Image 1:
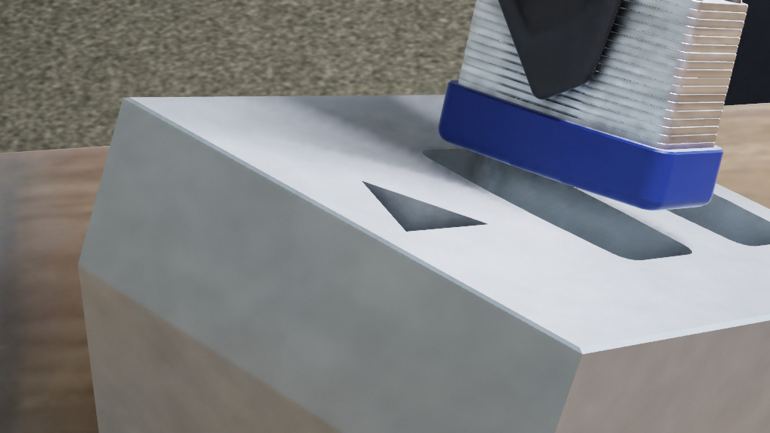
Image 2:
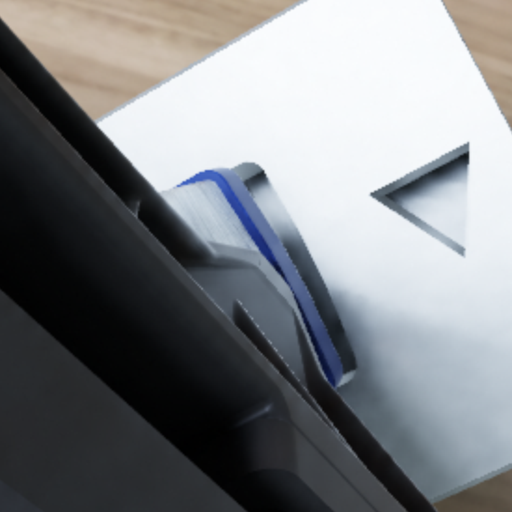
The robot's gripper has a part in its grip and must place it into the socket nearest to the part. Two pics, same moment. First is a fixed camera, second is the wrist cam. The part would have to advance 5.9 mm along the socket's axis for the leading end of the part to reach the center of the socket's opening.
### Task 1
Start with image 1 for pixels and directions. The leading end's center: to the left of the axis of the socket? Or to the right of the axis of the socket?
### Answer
right
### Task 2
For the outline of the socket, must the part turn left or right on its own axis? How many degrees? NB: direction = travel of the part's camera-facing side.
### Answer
left, 1°
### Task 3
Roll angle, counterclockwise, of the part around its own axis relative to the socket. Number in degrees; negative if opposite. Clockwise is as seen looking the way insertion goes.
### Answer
+1
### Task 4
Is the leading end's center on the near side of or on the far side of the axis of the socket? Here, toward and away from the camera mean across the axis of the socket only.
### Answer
far side
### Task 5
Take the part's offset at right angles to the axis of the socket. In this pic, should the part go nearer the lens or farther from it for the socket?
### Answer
Nearer
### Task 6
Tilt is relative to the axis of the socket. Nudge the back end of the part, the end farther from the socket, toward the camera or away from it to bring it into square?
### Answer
Toward the camera
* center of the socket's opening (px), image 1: [555, 201]
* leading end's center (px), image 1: [570, 172]
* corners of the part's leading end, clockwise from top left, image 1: [425, 138], [502, 135], [718, 208], [647, 215]
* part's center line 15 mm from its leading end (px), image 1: [588, 97]
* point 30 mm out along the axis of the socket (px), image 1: [604, 54]
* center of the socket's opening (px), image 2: [258, 288]
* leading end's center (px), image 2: [242, 294]
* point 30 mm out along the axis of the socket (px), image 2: [207, 304]
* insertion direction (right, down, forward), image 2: [0.22, 0.03, 0.97]
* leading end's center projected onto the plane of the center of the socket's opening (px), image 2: [251, 291]
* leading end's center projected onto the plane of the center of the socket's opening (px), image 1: [561, 201]
